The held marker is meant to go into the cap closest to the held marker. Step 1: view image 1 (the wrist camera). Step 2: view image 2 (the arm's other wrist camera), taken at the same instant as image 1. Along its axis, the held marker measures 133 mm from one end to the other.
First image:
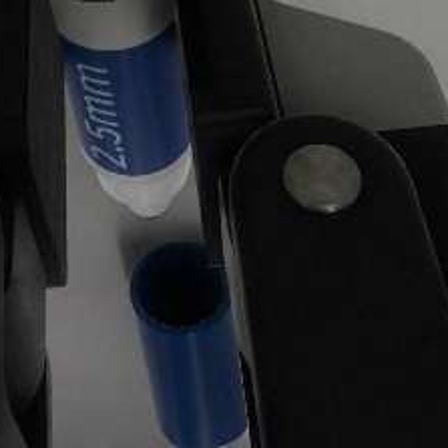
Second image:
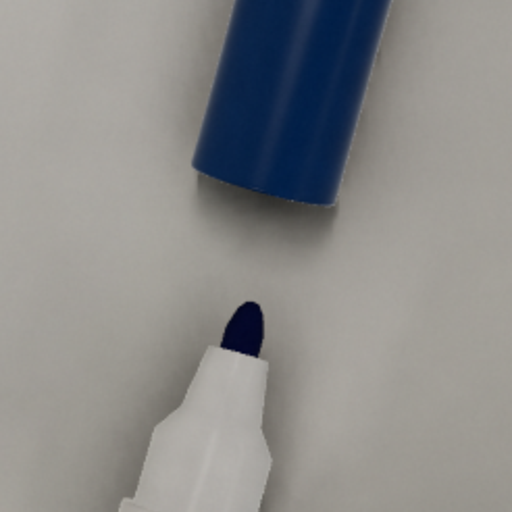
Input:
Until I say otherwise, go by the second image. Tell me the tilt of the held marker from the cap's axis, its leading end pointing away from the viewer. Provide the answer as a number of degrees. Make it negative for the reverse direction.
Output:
14
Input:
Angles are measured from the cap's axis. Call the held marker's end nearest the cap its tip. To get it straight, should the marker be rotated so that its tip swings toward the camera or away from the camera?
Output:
Toward the camera
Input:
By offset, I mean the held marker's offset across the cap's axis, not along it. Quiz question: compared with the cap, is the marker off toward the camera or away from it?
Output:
Away from it
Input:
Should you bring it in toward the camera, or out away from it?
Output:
In toward the camera
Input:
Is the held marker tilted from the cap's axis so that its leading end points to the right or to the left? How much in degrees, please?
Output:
Right, 1°
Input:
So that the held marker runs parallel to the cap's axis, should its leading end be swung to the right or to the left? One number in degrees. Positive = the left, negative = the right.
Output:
1
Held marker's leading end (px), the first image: (151, 212)
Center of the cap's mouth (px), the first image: (180, 284)
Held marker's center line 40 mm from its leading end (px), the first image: (125, 64)
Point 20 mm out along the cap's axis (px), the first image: (165, 197)
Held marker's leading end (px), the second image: (253, 301)
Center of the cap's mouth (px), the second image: (262, 186)
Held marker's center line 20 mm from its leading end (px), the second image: (202, 480)
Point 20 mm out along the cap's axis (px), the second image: (214, 364)
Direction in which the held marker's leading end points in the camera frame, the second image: [0.27, -0.94, 0.20]
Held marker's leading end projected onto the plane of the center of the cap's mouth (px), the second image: (284, 188)
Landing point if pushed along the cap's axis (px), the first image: (162, 266)
